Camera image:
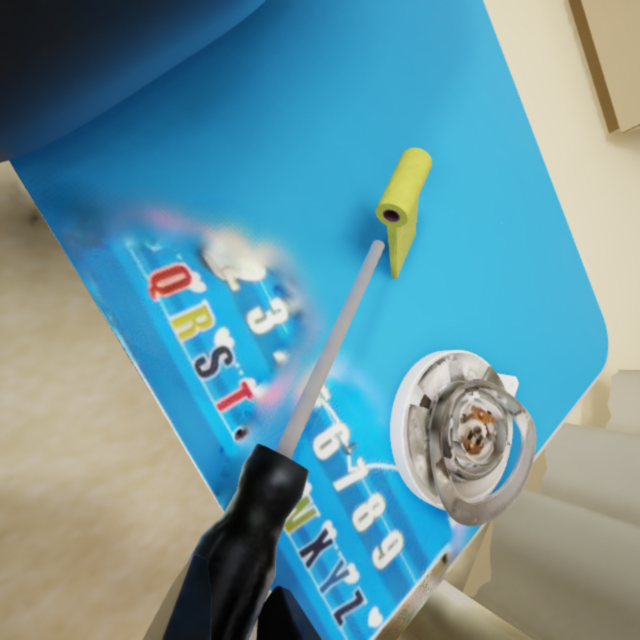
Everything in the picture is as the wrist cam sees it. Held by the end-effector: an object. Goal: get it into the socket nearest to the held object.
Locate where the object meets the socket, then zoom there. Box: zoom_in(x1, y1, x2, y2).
zoom_in(310, 170, 460, 320)
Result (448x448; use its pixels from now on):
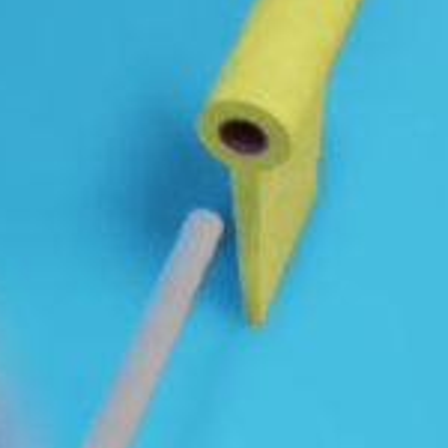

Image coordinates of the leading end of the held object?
(205, 221)

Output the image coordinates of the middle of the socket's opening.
(242, 136)

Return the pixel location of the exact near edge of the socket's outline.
(249, 122)

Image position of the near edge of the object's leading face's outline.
(211, 209)

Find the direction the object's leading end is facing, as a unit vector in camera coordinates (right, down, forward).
[0.39, -0.80, 0.46]

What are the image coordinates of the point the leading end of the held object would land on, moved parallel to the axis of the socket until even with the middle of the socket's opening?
(253, 118)

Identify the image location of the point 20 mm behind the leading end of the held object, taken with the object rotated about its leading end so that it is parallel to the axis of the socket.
(159, 321)

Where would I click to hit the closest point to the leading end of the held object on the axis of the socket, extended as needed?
(196, 237)

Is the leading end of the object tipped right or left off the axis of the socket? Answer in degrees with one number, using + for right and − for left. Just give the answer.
-0.4

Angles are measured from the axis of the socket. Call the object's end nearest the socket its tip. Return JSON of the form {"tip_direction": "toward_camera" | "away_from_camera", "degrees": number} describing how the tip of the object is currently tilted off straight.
{"tip_direction": "away_from_camera", "degrees": 9.4}

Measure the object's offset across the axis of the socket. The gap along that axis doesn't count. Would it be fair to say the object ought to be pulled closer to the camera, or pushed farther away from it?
pushed

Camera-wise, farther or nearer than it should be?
Nearer

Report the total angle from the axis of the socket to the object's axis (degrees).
9.4°
